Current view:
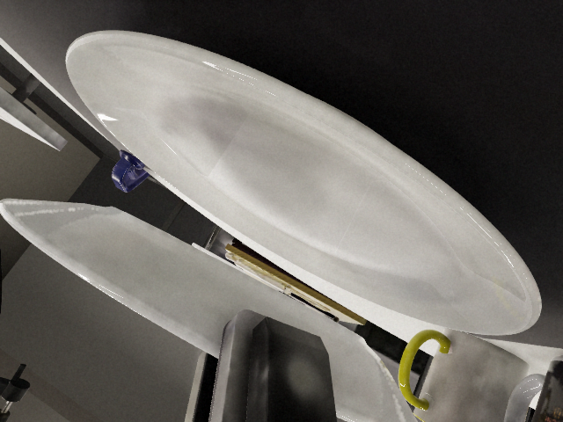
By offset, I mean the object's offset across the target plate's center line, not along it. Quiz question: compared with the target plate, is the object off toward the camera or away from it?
Toward it
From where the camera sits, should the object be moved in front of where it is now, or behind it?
behind
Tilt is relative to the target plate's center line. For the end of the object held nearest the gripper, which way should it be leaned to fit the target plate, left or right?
left
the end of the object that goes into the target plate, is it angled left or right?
left
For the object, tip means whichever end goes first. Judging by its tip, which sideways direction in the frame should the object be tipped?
Right
